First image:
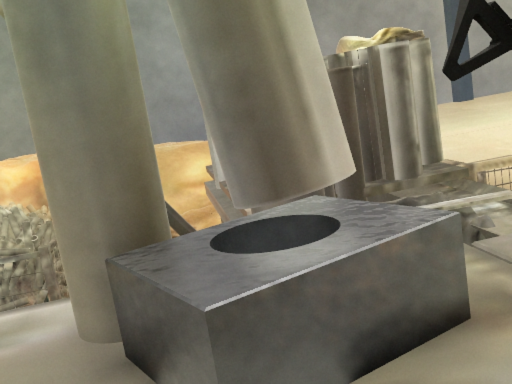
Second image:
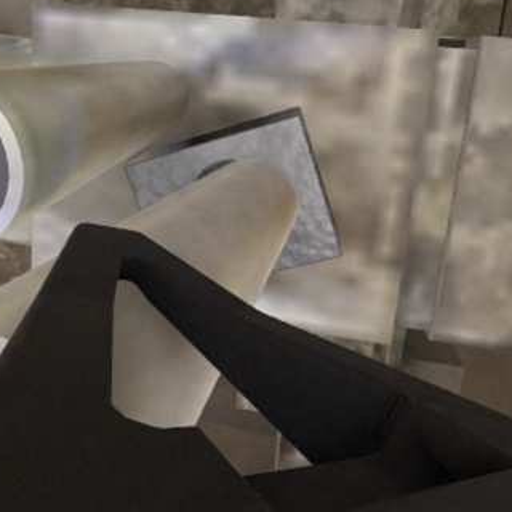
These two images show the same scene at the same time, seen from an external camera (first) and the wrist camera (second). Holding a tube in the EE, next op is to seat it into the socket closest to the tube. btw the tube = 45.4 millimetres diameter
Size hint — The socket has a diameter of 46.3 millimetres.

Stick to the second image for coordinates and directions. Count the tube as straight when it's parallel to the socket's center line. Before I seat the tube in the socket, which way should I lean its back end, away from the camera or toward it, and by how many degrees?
Away from the camera, by 2 degrees.
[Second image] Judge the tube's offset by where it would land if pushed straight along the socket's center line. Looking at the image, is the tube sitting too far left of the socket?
No
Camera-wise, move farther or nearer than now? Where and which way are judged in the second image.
Farther
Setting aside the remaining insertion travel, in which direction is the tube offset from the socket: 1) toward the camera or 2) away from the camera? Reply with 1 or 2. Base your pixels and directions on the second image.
1
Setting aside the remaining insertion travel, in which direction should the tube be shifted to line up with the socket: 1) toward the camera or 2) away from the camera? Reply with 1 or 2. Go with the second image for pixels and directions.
2
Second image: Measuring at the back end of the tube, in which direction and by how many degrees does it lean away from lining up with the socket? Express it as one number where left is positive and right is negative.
+9°
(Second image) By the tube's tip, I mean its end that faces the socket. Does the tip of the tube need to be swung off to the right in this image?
No.
